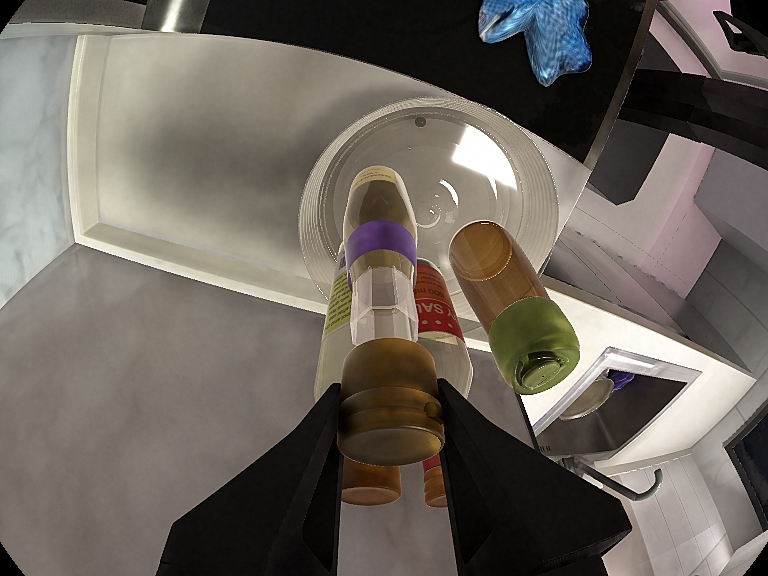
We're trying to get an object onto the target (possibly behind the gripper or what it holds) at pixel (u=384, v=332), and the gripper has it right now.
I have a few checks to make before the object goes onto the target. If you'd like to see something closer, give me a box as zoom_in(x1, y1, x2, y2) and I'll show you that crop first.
zoom_in(260, 290, 520, 550)
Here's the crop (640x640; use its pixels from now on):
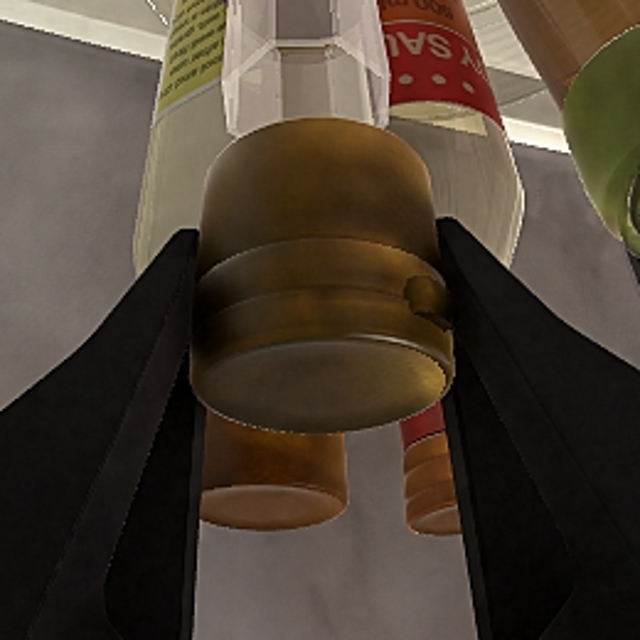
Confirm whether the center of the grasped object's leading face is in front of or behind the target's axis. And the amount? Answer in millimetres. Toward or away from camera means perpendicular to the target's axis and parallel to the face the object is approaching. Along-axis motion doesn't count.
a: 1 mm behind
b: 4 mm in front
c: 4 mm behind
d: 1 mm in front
c
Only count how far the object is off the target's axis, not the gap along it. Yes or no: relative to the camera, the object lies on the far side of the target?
Yes
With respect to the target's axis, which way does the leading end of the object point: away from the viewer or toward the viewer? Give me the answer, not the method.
toward
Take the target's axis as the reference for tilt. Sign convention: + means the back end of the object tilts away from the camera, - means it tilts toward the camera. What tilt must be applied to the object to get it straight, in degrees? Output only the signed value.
-3.6
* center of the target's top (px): (306, 104)
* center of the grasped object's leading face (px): (316, 191)
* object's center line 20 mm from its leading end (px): (320, 305)
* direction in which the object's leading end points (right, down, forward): [-0.01, -0.61, 0.79]
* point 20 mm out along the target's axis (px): (311, 198)
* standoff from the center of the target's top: 15 mm
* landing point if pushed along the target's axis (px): (313, 123)
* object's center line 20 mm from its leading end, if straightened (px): (323, 300)
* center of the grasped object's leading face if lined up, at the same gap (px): (310, 172)
